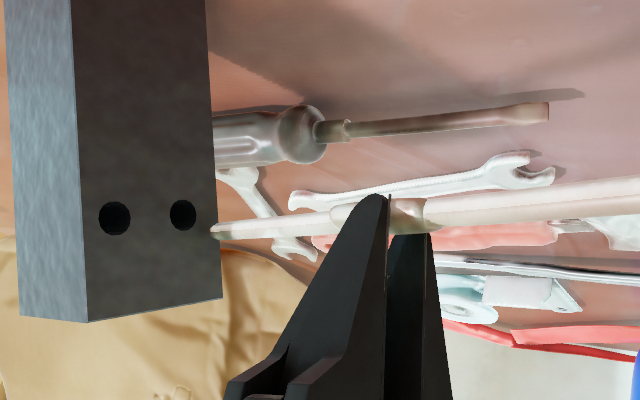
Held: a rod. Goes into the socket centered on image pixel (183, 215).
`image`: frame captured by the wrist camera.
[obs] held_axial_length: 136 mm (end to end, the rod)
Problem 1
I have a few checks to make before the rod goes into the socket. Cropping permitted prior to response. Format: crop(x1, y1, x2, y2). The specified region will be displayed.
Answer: crop(150, 150, 330, 330)
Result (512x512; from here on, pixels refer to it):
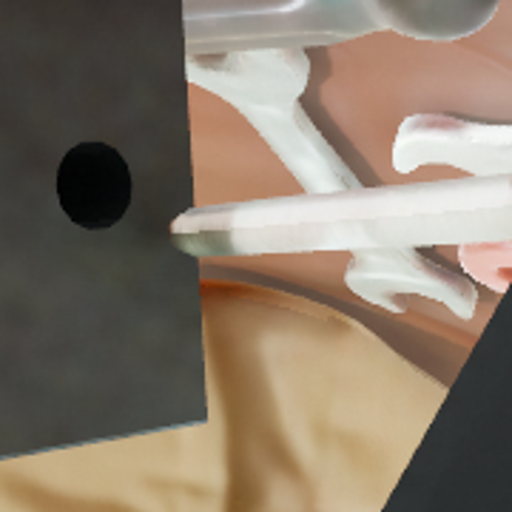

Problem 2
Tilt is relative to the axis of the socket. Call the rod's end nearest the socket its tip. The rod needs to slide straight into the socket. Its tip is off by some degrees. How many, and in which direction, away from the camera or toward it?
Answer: 13 degrees, away from the camera.

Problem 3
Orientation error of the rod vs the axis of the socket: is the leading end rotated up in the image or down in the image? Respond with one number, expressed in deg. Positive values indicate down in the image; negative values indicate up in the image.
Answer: +1

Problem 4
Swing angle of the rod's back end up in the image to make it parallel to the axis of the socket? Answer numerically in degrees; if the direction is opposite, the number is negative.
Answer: -1

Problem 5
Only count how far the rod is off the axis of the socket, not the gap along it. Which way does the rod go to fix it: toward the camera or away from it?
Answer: Toward the camera, 8.3 mm.
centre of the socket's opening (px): (94, 185)
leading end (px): (180, 233)
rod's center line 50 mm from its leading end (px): (501, 207)
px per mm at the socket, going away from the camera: 9.4

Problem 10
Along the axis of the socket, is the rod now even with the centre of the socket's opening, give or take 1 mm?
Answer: yes
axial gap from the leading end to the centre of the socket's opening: 1.0 mm
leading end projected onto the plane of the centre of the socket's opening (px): (173, 234)
